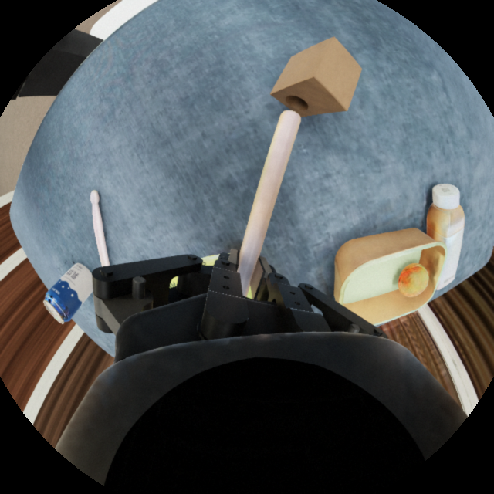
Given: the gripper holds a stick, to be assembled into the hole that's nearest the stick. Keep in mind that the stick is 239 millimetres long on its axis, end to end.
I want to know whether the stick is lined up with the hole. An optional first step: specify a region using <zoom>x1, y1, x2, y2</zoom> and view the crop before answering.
<zoom>250, 70, 360, 180</zoom>
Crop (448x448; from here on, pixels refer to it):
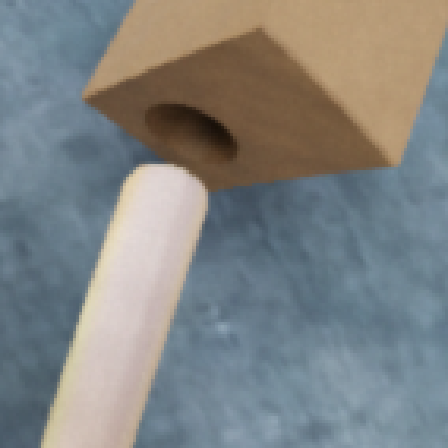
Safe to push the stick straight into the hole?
No. Tilt the stick's tail end 8 degrees left and 4 degrees to the near side, pivoting on its leading end. Shift the stick 3 mm to the near side. Then slide it straight in.
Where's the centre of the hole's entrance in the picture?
(191, 134)
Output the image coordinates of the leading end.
(172, 175)
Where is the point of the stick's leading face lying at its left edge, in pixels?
(136, 164)
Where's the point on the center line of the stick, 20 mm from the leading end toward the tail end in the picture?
(143, 271)
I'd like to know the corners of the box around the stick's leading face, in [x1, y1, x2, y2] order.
[136, 158, 207, 192]
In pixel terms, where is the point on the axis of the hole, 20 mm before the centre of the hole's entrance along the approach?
(150, 219)
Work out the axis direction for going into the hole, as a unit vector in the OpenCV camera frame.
[0.40, -0.88, -0.23]
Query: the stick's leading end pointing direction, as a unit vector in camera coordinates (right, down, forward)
[0.28, -0.91, -0.30]
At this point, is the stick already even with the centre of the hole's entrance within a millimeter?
No
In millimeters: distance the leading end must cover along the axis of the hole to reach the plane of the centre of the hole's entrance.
8 mm
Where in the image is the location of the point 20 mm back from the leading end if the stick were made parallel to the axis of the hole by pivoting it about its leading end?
(129, 263)
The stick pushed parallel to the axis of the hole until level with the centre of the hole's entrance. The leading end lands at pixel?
(188, 142)
